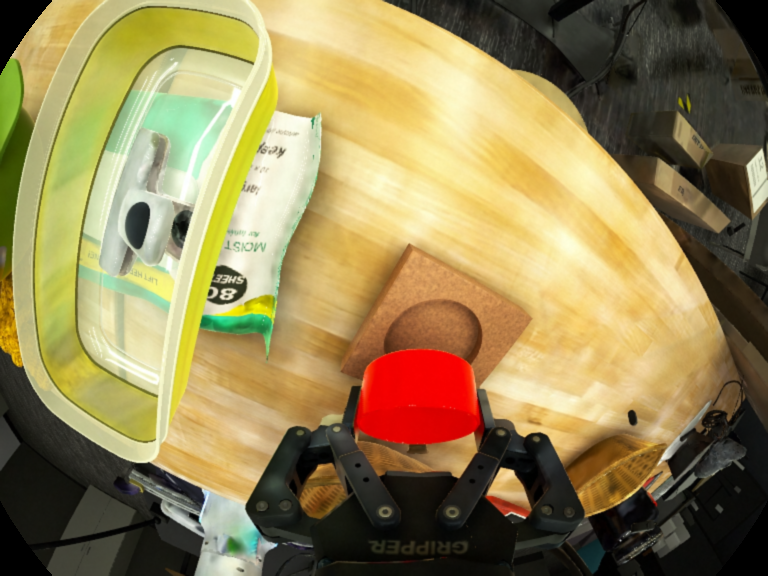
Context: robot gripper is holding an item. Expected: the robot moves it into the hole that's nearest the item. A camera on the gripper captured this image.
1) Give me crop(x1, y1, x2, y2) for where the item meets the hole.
crop(310, 220, 520, 430)
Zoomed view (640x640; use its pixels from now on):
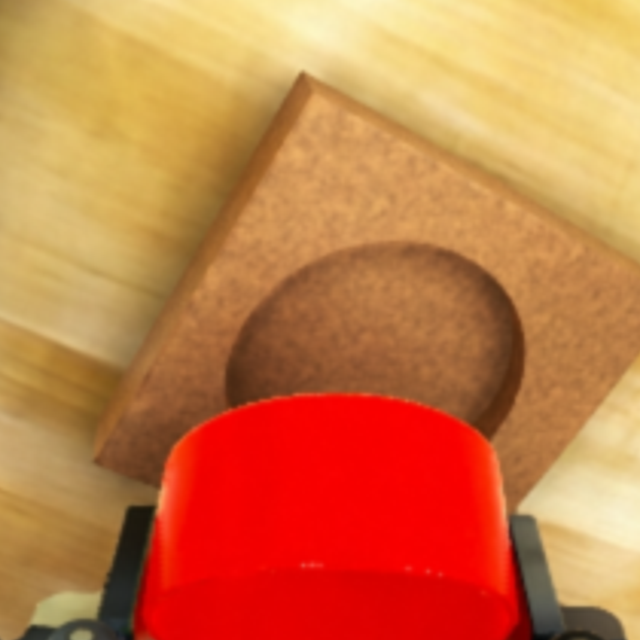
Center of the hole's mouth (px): [378, 382]
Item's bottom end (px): [331, 478]
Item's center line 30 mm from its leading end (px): [330, 611]
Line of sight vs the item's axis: 62.2°
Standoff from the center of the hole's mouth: 29.7 mm
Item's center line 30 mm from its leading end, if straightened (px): [354, 578]
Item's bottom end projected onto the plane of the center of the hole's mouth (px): [313, 400]
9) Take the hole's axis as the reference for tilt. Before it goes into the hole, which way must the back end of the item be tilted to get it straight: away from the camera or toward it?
The back end must be tilted 20.5° toward the camera.
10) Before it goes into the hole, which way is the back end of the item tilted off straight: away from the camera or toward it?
The back end is tilted 20.5° away from the camera.
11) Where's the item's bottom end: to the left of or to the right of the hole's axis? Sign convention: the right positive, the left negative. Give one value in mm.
-16.1
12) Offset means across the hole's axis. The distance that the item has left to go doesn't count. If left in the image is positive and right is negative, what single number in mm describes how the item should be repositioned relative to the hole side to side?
-16.1 mm
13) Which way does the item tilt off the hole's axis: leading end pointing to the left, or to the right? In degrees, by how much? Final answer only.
Right, 12.8°
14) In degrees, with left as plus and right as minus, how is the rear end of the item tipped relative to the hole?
+12.8°
